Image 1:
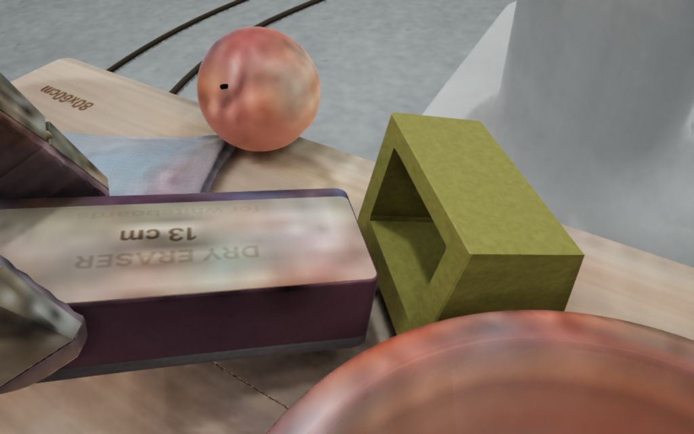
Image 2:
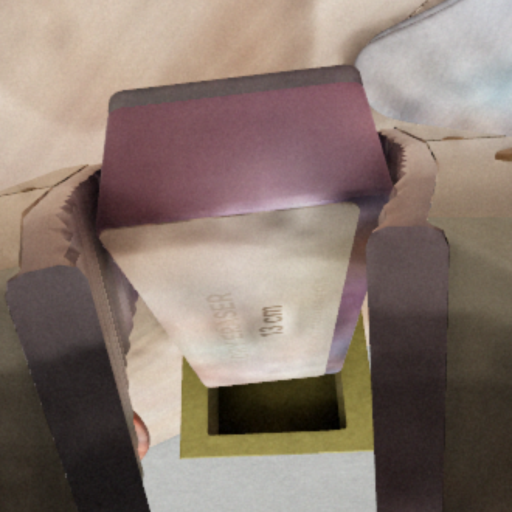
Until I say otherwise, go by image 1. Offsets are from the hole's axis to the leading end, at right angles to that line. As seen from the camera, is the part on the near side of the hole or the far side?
far

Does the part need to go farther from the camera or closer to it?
Closer to the camera, by 10.5 mm.

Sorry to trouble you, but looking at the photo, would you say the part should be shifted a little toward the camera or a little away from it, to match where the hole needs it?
toward

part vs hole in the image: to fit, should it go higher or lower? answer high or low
high

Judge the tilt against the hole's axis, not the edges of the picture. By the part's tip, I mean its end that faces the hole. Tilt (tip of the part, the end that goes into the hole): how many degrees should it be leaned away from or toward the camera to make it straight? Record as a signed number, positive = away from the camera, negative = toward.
5°

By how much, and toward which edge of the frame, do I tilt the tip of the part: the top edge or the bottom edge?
4° toward the bottom edge
